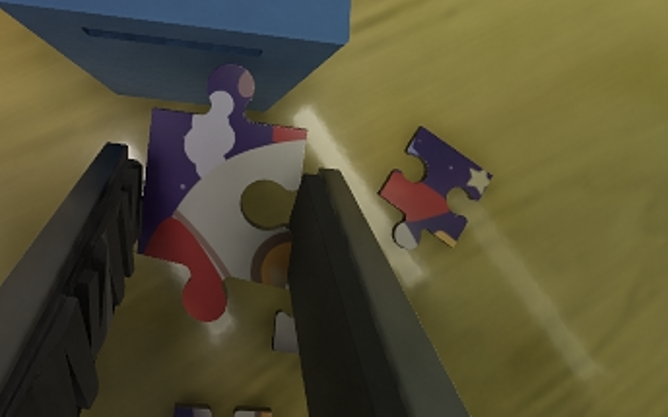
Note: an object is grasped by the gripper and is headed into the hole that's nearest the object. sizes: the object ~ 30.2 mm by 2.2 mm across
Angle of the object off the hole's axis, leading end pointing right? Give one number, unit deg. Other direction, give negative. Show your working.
Leading end at (234, 63)
50 mm back along its center line: (203, 312)
If it were straight, that would be at (202, 355)
The difference has a component of 2.4 px right
At about 5.47 px/mm, that's 2.4 / 5.47 = 0.4 mm
Its tail end leans asin(0.4 / 50) = 0° that way
Answer: 0
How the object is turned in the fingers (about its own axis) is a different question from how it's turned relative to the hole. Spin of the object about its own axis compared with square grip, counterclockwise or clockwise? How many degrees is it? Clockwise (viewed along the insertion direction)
counterclockwise, 12 degrees
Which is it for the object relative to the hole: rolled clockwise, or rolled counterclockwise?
counterclockwise
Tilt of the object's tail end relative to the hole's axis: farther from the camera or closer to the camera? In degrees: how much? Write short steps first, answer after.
If it were straight, the object would be seen about 72° from end-on
It's seen about 86° from end-on
Its tail end leans 86 - 72 = 14° farther from the camera, so its leading end points closer to the camera
Answer: farther, 14 degrees
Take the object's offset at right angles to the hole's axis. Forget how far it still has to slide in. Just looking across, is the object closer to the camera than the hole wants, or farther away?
farther away
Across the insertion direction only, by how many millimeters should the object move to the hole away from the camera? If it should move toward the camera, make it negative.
-3.2 mm
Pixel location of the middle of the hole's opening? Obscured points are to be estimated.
(173, 42)
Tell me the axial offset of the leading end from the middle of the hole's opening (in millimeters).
1.3 mm
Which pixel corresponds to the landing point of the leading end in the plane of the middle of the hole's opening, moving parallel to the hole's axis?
(234, 57)
